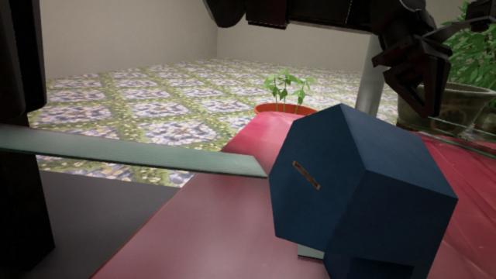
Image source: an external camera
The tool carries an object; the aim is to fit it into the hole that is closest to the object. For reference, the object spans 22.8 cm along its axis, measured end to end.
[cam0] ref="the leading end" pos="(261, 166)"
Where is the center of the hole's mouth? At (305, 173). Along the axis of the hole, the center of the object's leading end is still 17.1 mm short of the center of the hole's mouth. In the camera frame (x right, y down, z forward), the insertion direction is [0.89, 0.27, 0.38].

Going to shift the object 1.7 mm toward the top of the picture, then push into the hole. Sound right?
Not yet. Swing the object's back end 7.4° toward the top of the picture and 7.4° to the near side, pivoting on its leading end. Then make that move, and push it straight in.
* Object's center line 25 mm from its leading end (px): (184, 156)
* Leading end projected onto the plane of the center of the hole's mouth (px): (303, 178)
